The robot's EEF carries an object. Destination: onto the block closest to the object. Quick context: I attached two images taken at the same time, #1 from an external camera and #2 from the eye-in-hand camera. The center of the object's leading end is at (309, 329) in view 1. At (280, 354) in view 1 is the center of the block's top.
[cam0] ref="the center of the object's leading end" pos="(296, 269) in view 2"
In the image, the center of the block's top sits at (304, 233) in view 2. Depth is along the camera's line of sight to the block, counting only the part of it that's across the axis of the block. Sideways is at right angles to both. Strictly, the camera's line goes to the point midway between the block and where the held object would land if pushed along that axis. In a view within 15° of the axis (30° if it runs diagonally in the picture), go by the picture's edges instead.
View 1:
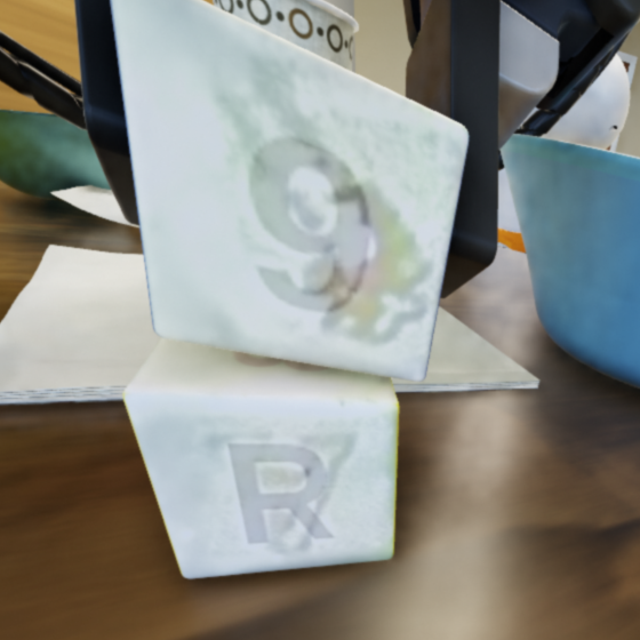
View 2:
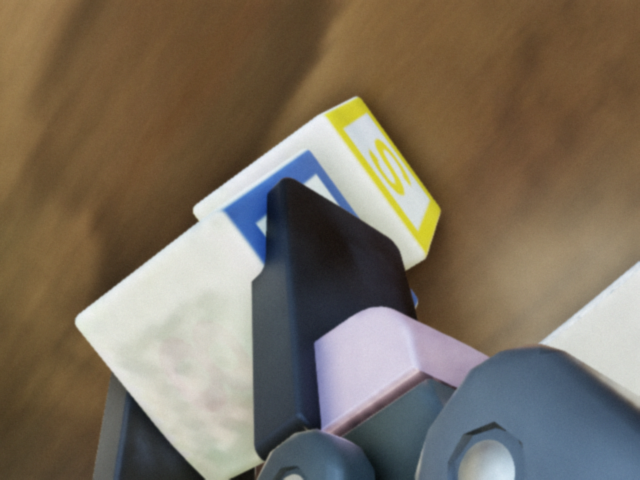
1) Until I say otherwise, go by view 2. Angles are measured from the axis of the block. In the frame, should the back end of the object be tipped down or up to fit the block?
up

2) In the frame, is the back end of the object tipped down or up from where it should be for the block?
down

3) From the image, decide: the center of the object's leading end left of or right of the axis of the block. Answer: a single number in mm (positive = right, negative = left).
-0.7

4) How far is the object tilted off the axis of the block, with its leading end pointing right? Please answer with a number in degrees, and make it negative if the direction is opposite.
5

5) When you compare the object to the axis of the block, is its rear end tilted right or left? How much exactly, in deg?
Left, 5°

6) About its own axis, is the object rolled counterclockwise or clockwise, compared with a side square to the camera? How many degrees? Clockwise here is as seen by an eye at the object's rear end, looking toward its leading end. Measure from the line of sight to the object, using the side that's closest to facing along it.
Clockwise, 14°

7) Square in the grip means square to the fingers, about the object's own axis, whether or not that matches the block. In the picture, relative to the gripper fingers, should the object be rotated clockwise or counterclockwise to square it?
It should be rotated counterclockwise.

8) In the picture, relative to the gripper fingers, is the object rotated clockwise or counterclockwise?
It's rotated clockwise.

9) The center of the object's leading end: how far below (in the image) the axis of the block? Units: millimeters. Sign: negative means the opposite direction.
5.5

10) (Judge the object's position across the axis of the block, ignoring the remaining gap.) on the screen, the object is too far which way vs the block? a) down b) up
a

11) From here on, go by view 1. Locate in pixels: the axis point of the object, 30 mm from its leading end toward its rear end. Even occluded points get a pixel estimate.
(320, 76)

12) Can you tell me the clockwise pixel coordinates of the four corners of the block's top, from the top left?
(173, 311), (378, 331), (400, 402), (113, 393)

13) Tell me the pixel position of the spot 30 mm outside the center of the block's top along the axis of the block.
(241, 77)

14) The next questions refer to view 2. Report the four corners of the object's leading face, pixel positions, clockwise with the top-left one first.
(181, 240), (309, 144), (423, 301), (285, 376)

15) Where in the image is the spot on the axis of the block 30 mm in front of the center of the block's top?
(243, 298)

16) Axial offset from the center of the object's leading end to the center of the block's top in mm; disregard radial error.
2.6 mm

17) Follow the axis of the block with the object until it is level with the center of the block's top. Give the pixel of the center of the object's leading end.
(300, 264)

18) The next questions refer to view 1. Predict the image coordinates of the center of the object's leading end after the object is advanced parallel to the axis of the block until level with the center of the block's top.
(311, 346)

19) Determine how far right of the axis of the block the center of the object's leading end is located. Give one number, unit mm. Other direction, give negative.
4.2

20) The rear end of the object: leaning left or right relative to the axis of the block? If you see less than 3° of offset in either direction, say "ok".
Right
